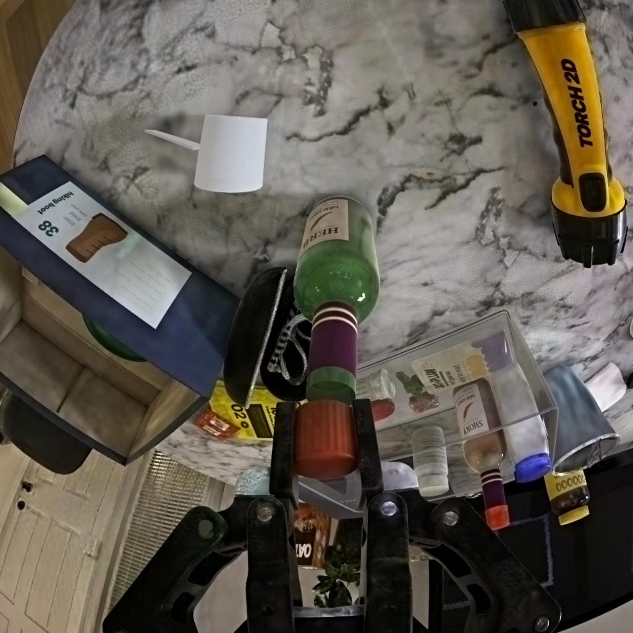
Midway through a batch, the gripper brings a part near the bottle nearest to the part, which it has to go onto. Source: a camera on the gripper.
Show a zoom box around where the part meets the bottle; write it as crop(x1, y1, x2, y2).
crop(240, 370, 400, 530)
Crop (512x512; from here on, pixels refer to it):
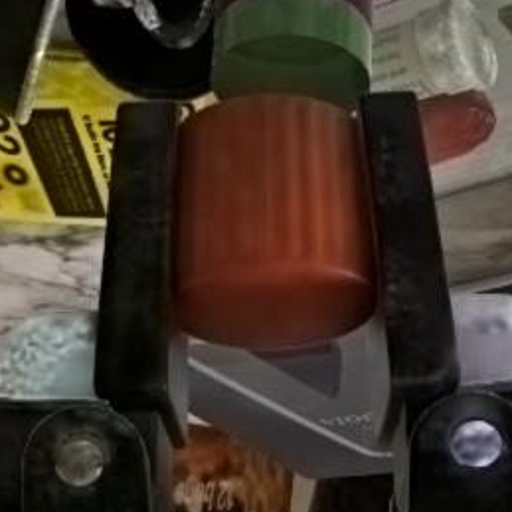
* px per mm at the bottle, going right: 7.9
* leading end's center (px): (267, 149)
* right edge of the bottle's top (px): (371, 89)
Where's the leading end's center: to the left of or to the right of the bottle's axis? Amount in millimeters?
left, 2 mm
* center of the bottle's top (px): (289, 84)
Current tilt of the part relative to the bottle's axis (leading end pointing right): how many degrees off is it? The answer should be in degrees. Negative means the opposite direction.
-5
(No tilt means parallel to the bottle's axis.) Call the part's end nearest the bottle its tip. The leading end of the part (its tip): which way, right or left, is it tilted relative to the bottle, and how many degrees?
Left, 5°
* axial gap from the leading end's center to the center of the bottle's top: 11 mm
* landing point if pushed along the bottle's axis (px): (273, 77)
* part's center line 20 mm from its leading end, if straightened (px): (255, 300)
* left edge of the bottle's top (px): (208, 78)
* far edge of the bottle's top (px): (286, 128)
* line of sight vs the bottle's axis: 55°
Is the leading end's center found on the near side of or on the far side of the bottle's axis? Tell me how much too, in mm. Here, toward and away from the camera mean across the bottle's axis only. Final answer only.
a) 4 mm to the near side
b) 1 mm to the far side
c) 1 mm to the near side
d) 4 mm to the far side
c
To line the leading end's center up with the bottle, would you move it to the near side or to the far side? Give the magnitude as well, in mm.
far side, 1 mm
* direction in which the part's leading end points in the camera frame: [-0.01, -0.65, 0.76]
